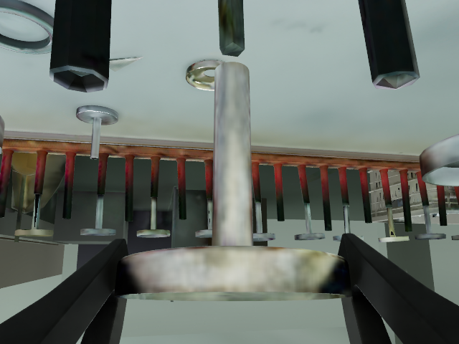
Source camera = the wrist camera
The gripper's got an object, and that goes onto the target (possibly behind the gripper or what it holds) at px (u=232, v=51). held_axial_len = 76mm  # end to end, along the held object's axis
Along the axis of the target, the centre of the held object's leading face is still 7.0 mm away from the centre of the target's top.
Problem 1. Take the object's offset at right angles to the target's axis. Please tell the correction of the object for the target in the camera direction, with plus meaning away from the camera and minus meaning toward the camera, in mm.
-2 mm
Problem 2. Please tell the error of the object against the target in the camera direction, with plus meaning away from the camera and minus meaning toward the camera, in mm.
+2 mm
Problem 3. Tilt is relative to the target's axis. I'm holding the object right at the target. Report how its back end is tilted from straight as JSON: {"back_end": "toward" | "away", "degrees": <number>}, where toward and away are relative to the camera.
{"back_end": "toward", "degrees": 8}
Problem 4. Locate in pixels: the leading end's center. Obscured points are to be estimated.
[231, 72]
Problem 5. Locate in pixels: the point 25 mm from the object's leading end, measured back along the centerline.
[232, 135]
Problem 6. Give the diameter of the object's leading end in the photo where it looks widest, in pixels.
35
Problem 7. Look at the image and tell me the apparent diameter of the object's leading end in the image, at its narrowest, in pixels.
21
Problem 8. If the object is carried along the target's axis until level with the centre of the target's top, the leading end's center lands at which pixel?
[231, 54]
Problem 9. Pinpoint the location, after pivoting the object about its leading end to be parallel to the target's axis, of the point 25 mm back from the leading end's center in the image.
[232, 139]
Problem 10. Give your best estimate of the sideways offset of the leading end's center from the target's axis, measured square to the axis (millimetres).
2
